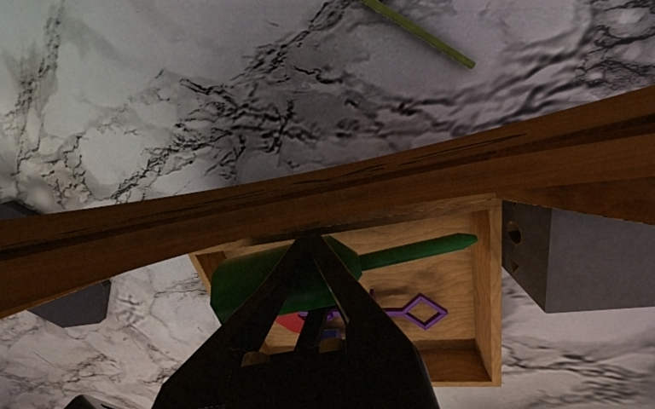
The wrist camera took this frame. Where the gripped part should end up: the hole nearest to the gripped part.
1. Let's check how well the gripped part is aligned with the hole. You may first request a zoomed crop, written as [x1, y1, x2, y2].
[390, 140, 530, 280]
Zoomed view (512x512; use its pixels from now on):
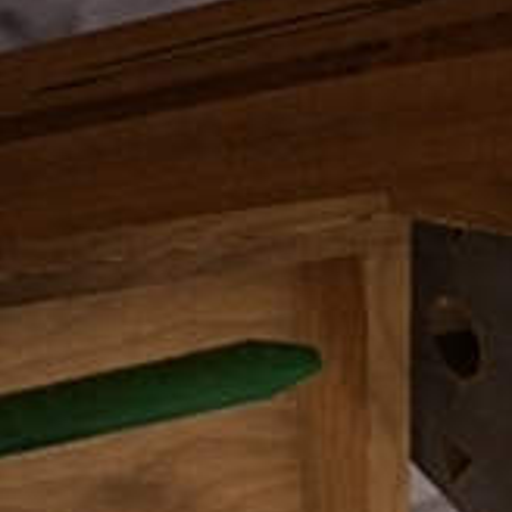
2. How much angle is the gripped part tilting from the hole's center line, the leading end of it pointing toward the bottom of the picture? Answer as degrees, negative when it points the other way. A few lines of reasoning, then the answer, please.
Leading end at (316, 357)
30 mm back along its center line: (104, 403)
If it were straight, that would be at (96, 387)
The difference has a component of 16.8 px toward the bottom of the picture
At about 6.9 px/mm, that's 16.8 / 6.9 = 2.4 mm
Its tail end leans asin(2.4 / 30) = 5° that way, so its leading end points toward the top of the picture
Answer: -5
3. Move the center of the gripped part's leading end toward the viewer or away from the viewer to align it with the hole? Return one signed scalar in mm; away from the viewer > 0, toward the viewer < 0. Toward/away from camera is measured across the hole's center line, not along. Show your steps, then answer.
Leading end at (316, 357), hole at (454, 338)
Gap along the axis ≈ 19.5 mm
Pushed straight in, it lands at (472, 336)
Its miss has a component of 18.6 px toward the viewer
Scale that way ≈ 3.86 px/mm
Offset = 18.6 / 3.86 = 4.8 mm
Answer: 4.8
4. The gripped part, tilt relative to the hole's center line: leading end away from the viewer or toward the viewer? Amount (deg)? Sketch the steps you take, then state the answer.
If it were straight, the gripped part would be seen about 72° from end-on
It's seen about 66° from end-on
Its tail end leans 72 - 66 = 6° toward the viewer, so its leading end points away from the viewer
Answer: Away, 6°
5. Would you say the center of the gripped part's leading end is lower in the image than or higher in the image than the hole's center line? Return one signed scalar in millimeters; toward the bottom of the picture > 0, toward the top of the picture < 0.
0.0
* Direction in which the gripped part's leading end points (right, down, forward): [0.96, -0.24, -0.11]
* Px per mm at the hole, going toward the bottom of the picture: 7.3
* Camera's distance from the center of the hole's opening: 15.3 cm
